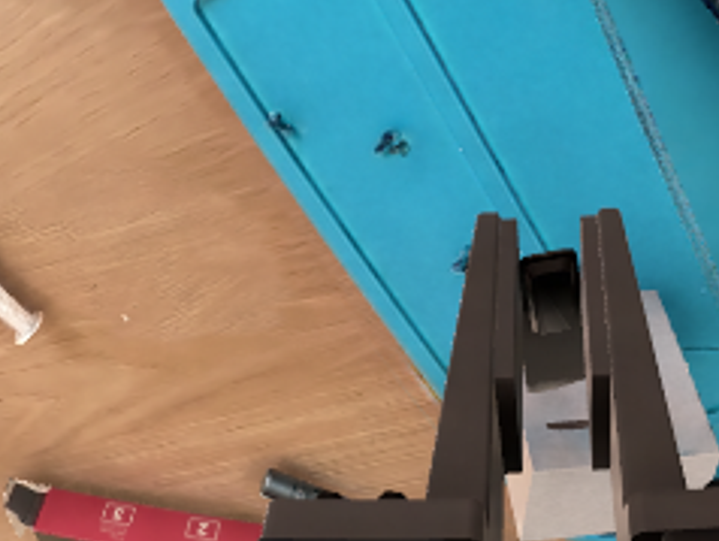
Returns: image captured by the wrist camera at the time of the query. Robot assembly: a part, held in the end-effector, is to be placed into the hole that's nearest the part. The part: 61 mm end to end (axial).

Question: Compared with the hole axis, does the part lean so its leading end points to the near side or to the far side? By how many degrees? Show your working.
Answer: Leading end at (558, 386)
50 mm back along its center line: (551, 285)
If it were straight, that would be at (591, 214)
The difference has a component of 62.7 px to the near side
At about 3.42 px/mm, that's 62.7 / 3.42 = 18.3 mm
Its rear end leans asin(18.3 / 50) = 21° that way, so its leading end points to the far side
=> far side, 21 deg

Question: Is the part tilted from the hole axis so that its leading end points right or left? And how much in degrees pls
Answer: right, 5 deg

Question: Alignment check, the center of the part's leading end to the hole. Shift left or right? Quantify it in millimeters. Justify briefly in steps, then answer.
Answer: Leading end at (558, 386), hole at (579, 424)
Gap along the axis ≈ 13.6 mm
Pushed straight in, it lands at (551, 424)
Its miss has a component of 27.4 px left
Scale that way ≈ 4.22 px/mm
Offset = 27.4 / 4.22 = 6.5 mm
=> right, 6.5 mm

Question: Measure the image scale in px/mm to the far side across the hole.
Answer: 3.2

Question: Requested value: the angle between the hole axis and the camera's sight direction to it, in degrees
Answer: 40 deg

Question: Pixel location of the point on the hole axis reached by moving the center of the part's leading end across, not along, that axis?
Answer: (587, 387)
